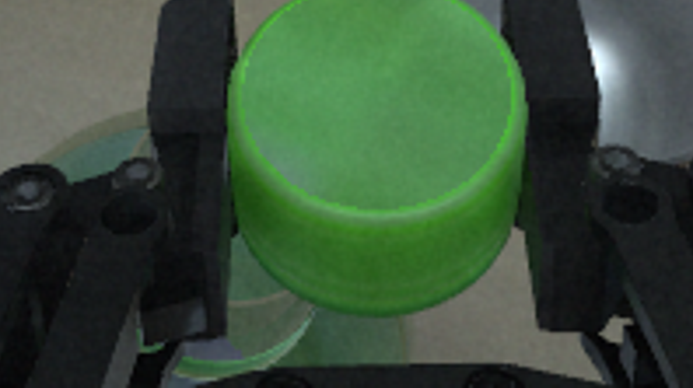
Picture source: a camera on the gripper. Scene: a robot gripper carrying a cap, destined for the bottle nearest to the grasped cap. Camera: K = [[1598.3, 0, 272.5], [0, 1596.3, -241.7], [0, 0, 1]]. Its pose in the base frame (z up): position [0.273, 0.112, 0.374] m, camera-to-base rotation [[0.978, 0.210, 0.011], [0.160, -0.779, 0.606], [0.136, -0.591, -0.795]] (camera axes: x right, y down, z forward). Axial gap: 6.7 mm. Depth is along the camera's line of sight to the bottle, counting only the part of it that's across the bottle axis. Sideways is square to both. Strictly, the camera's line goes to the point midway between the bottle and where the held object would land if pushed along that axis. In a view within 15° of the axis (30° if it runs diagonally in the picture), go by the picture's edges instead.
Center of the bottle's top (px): [235, 199]
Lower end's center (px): [374, 183]
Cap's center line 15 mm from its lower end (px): [372, 103]
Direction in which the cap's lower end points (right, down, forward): [0.06, 0.71, 0.70]
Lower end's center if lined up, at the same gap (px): [243, 175]
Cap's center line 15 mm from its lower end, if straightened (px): [403, 125]
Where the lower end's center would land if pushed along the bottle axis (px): [363, 206]
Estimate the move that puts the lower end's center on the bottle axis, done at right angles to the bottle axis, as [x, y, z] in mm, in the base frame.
[-13.8, -2.2, 0.0]
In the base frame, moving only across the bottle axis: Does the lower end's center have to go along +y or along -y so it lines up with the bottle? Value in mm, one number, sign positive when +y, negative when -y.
-2
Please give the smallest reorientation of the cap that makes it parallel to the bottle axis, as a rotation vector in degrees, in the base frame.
[7, 13, 0]
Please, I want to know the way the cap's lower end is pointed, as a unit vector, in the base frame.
[0.22, -0.12, -0.97]
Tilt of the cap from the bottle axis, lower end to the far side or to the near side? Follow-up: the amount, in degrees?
Near side, 4°
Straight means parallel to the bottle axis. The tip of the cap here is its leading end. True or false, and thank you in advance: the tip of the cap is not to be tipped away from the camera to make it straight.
False
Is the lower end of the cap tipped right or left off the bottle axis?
Right
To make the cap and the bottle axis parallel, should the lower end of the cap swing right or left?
Left
